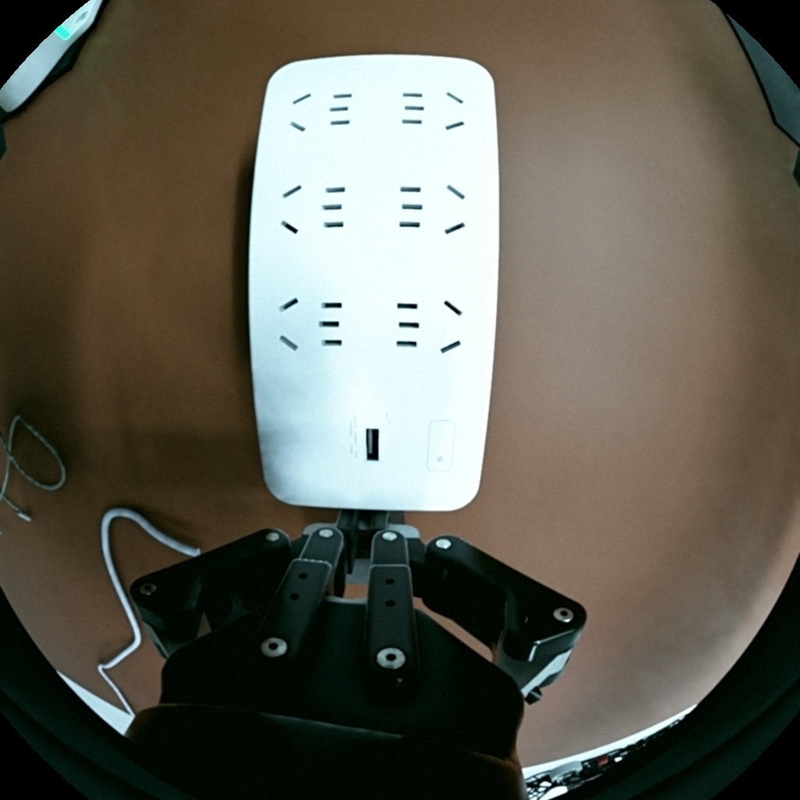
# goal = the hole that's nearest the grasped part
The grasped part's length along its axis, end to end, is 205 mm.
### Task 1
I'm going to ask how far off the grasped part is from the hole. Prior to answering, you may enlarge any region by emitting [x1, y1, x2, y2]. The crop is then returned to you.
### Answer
[300, 430, 430, 560]
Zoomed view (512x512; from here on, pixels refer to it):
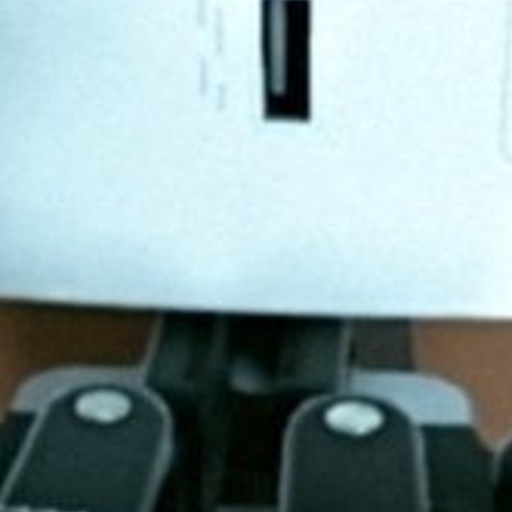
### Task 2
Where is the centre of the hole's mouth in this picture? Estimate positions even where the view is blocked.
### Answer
(268, 441)
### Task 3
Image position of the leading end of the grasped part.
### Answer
(264, 374)
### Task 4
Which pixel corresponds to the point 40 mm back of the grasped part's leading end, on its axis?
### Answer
(258, 72)
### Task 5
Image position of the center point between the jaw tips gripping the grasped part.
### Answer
(267, 318)
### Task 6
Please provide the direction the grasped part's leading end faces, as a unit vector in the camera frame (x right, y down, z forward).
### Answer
[-0.03, 0.96, 0.28]
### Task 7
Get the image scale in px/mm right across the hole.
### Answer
8.2
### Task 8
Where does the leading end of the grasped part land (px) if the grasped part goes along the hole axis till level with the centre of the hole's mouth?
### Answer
(266, 441)
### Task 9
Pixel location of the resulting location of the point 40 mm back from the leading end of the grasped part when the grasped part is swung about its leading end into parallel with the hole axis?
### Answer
(253, 61)
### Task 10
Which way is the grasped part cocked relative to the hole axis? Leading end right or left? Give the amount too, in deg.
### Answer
left, 1 degree
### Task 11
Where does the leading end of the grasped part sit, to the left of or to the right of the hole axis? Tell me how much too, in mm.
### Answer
left, 0.2 mm
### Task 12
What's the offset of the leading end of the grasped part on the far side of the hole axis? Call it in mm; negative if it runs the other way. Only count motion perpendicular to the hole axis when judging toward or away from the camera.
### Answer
0.2
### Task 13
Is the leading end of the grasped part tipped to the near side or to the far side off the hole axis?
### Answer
far side
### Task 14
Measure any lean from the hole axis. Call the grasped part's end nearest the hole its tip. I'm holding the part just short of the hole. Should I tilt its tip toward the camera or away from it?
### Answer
Toward the camera.
